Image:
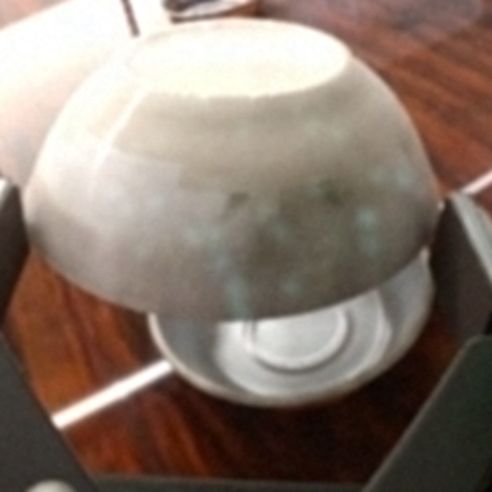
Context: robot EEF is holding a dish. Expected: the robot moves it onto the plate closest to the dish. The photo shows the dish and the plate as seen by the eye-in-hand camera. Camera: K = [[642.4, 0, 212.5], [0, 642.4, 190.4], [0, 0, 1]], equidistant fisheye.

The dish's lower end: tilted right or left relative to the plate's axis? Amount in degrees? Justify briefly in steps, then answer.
Lower end at (233, 179)
30 mm back along its center line: (233, 61)
If it were straight, that would be at (205, 71)
The difference has a component of 29.3 px right
At about 4.63 px/mm, that's 29.3 / 4.63 = 6.3 mm
Its top leans asin(6.3 / 30) = 12° that way, so its lower end points left
=> Left, 12 degrees
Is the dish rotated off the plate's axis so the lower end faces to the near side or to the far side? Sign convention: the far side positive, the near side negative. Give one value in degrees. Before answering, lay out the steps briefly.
If it were straight, the dish would be seen about 53° from end-on
It's seen about 59° from end-on
Its top leans 59 - 53 = 6° to the far side, so its lower end points to the near side
=> -6
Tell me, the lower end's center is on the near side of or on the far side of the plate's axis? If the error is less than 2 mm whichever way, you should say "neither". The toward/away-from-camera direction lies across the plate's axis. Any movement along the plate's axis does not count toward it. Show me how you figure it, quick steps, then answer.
Lower end at (233, 179), plate at (287, 277)
Gap along the axis ≈ 29.3 mm
Pushed straight on, it lands at (254, 263)
Its miss has a component of 21.0 px to the far side
Scale that way ≈ 2.71 px/mm
Offset = 21.0 / 2.71 = 7.7 mm
=> Far side
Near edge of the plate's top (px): (317, 400)
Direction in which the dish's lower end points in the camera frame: [0.01, 0.85, 0.52]
